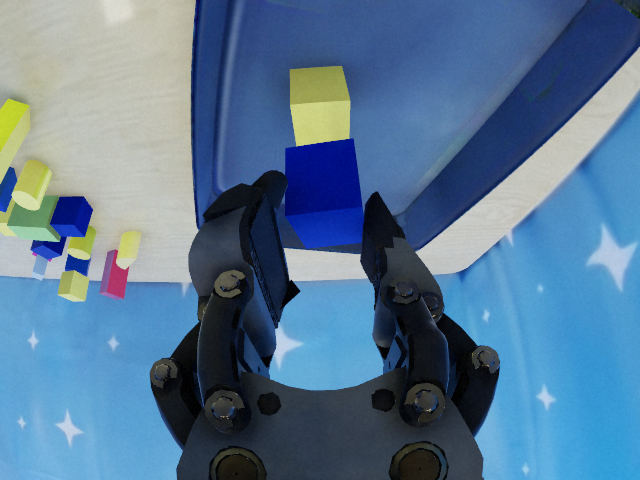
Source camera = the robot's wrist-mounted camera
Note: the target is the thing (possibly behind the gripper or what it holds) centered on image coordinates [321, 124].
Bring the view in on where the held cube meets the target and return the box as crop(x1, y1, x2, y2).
crop(200, 50, 420, 270)
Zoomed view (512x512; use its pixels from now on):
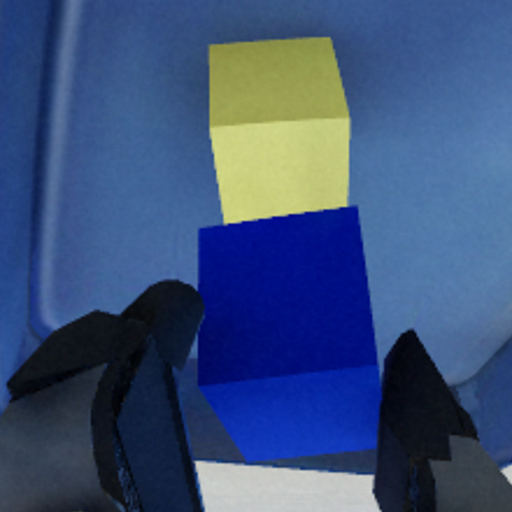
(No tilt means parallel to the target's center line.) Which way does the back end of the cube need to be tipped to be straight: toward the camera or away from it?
The back end needs to be tipped toward the camera.
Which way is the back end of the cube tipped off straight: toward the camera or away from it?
The back end is tipped away from the camera.
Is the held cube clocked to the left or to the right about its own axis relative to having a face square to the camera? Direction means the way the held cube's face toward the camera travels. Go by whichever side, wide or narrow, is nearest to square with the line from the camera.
left
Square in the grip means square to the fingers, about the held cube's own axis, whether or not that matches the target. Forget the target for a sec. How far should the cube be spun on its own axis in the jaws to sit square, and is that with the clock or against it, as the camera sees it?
7 degrees with the clock
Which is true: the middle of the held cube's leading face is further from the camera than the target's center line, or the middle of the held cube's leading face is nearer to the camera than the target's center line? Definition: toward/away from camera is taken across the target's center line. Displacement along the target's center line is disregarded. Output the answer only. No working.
further
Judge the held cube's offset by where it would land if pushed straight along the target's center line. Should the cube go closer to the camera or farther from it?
Closer
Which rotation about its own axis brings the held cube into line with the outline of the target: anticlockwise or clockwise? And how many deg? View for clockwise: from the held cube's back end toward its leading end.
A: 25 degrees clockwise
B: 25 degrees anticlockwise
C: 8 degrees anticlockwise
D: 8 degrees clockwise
D
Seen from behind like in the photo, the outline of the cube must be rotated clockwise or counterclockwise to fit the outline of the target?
clockwise
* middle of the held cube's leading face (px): (293, 273)
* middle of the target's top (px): (283, 174)
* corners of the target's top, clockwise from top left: (209, 127), (351, 117), (347, 217), (224, 226)
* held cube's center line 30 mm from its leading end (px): (303, 420)
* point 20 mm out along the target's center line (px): (289, 243)
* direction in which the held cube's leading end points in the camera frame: [-0.05, -0.93, 0.36]
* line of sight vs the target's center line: 42 degrees
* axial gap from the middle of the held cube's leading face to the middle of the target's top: 26 mm
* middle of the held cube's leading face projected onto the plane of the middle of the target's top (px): (284, 180)
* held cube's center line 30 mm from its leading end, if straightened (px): (306, 412)
